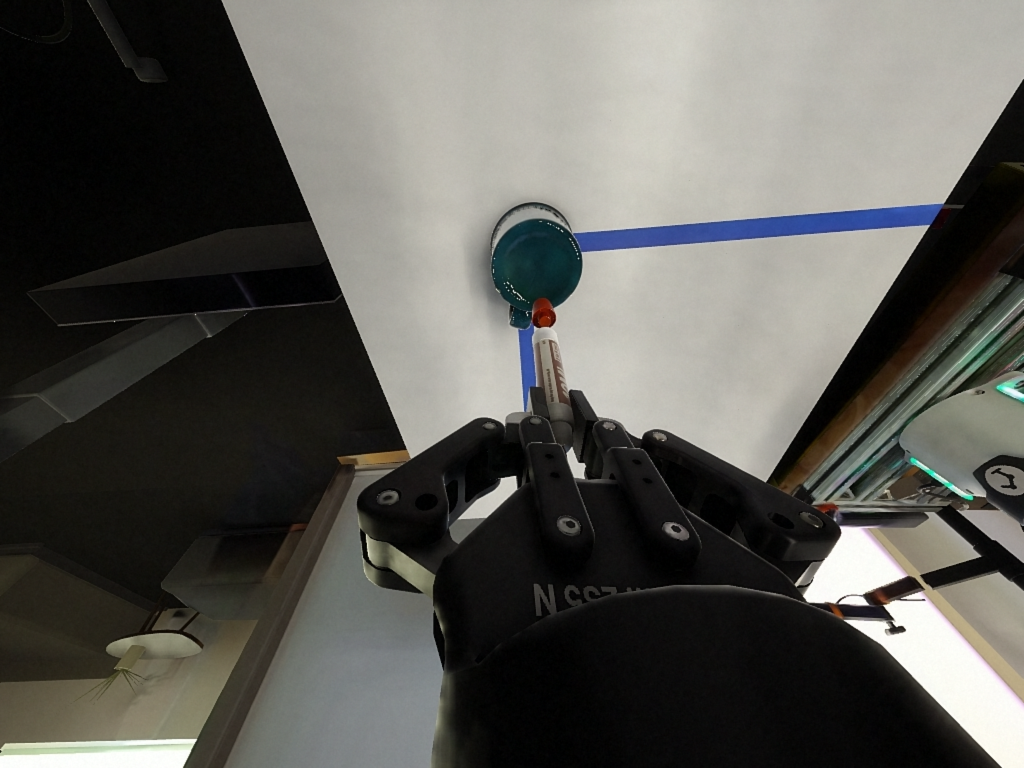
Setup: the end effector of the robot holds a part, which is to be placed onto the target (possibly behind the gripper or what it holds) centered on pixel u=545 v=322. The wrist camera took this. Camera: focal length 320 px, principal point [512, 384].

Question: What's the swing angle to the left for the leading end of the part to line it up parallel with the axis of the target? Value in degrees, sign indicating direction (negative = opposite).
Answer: 1

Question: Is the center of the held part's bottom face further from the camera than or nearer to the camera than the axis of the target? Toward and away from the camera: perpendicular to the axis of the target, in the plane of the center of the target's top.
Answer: Further

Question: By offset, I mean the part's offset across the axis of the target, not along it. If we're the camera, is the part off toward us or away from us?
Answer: away from us

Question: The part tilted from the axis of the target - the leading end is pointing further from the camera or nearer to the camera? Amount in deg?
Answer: 0°

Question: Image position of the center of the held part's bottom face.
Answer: [544, 338]

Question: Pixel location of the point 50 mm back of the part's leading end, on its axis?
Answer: [550, 379]

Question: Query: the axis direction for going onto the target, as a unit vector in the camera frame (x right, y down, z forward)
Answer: [-0.01, -0.60, 0.80]

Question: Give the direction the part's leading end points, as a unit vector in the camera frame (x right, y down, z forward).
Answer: [0.01, -0.60, 0.80]

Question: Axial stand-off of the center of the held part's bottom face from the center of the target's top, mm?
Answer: 16.4 mm

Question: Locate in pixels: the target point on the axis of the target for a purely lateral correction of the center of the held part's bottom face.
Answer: [547, 332]

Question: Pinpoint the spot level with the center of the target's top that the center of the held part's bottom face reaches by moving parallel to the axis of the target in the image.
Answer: [542, 327]

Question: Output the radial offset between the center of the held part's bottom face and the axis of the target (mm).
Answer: 4.8 mm
